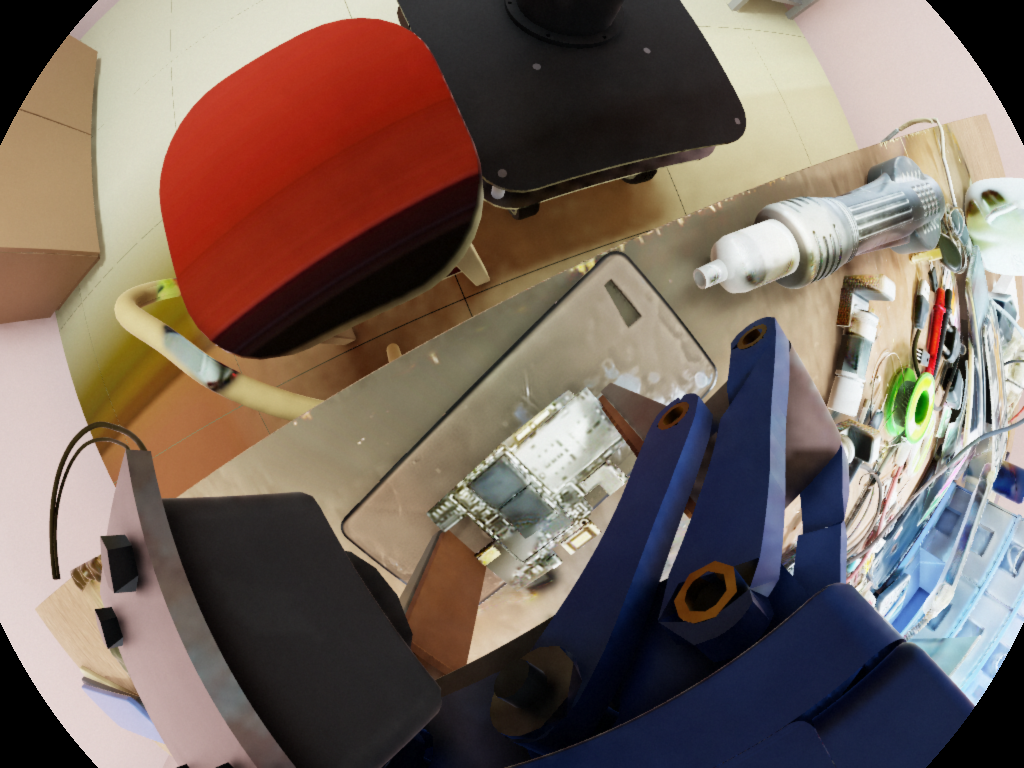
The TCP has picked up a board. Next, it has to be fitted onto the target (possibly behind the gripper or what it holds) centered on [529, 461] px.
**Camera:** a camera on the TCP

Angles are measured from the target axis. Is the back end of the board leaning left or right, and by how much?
Left, 6.3°
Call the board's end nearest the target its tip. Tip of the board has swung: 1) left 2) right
2
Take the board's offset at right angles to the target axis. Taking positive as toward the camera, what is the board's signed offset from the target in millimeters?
-3.8 mm
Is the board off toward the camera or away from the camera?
away from the camera
